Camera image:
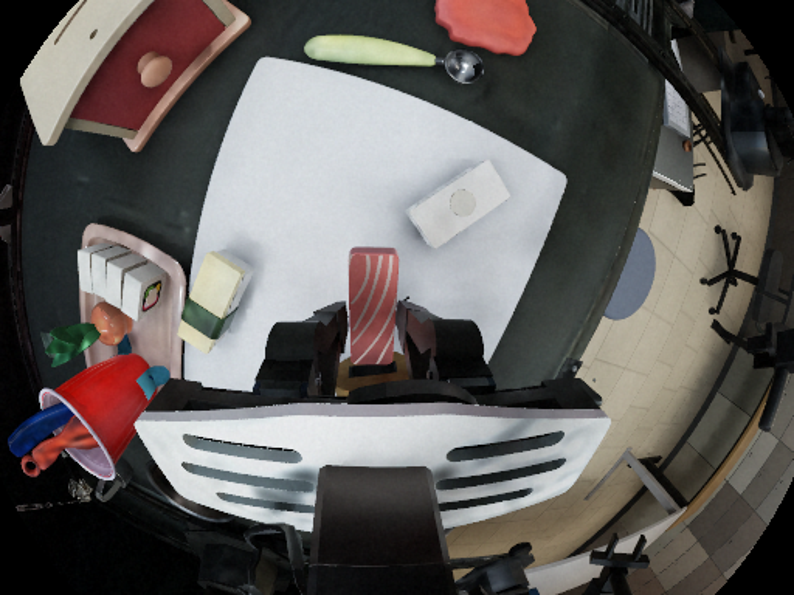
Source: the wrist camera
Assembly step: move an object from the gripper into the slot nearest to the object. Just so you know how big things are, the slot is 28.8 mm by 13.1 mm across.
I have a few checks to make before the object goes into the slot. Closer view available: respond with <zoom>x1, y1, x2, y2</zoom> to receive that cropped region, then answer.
<zoom>290, 200, 500, 410</zoom>
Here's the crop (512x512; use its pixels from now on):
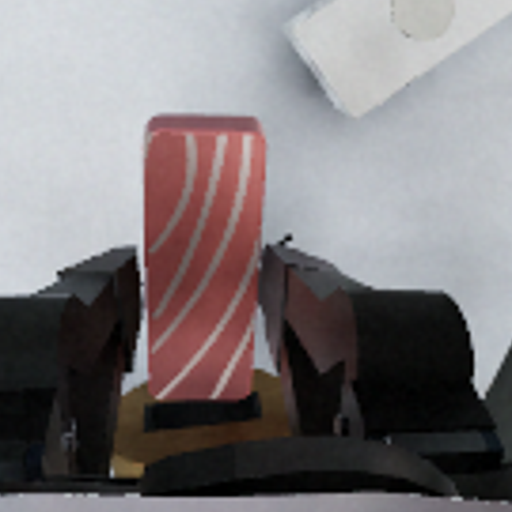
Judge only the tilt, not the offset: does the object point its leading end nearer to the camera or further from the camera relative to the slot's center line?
further
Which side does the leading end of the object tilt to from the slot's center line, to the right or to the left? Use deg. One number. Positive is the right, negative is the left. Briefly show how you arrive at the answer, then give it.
Leading end at (199, 387)
50 mm back along its center line: (202, 223)
If it were straight, that would be at (173, 209)
The difference has a component of 25.5 px to the right
At about 4.25 px/mm, that's 25.5 / 4.25 = 6.0 mm
Its rear end leans asin(6.0 / 50) = 7° that way, so its leading end points to the left
So: -7
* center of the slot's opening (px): (201, 411)
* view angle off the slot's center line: 58 deg
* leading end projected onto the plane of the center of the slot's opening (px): (203, 412)
